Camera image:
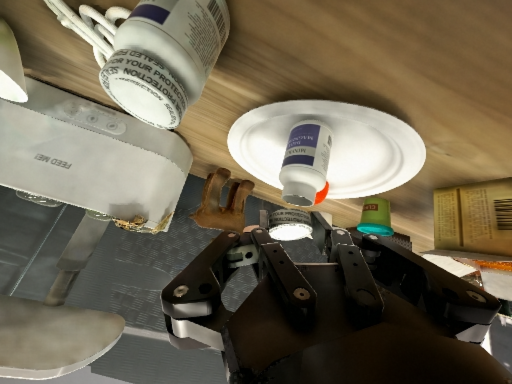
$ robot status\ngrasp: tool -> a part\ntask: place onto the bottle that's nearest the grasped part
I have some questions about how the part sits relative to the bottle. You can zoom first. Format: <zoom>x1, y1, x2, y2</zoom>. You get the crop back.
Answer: <zoom>250, 160, 350, 260</zoom>
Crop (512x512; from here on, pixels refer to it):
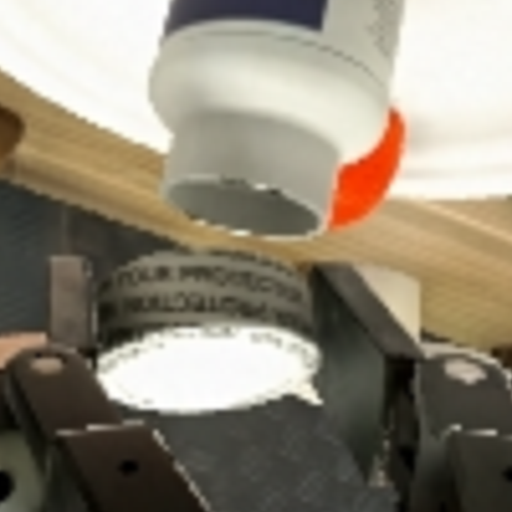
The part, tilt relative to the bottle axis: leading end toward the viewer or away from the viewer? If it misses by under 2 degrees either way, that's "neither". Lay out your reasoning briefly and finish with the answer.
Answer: If it were straight, the part would be seen about 78° from end-on
It's seen about 64° from end-on
Its back end leans 78 - 64 = 14° toward the viewer, so its leading end points away from the viewer
Answer: Away
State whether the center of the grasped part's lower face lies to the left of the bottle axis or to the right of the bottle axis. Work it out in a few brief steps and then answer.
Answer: Leading end at (195, 295), bottle at (241, 210)
Gap along the axis ≈ 18.7 mm
Pushed straight on, it lands at (216, 199)
Its miss has a component of 27.0 px to the left
Scale that way ≈ 5.42 px/mm
Offset = 27.0 / 5.42 = 5.0 mm
Answer: Left
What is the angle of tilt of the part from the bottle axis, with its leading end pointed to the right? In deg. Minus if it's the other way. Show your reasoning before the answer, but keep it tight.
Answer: Leading end at (195, 295)
10 mm back along its center line: (201, 346)
If it were straight, that would be at (183, 348)
The difference has a component of 17.1 px to the right
At about 5.76 px/mm, that's 17.1 / 5.76 = 3.0 mm
Its back end leans asin(3.0 / 10) = 17° that way, so its leading end points to the left
Answer: -17
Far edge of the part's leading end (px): (194, 338)
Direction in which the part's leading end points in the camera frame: [-0.01, -0.83, 0.56]
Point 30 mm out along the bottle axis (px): (208, 365)
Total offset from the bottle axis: 5.8 mm
